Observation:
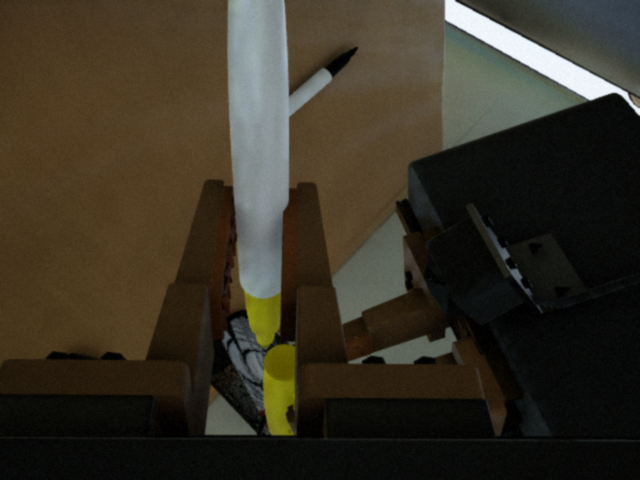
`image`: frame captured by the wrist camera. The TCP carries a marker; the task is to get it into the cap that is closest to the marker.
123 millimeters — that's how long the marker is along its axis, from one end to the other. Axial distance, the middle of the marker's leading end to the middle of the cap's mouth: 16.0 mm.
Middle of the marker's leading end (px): (265, 347)
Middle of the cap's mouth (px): (284, 362)
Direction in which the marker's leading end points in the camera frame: [-0.05, 0.61, 0.79]
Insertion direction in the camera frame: [-0.06, 0.61, 0.79]
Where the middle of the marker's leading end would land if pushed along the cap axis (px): (265, 372)
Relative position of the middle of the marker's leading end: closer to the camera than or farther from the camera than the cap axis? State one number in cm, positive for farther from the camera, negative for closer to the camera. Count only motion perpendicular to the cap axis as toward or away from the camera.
-0.3
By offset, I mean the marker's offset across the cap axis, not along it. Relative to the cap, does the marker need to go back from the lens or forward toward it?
Back from the lens, 3 mm.
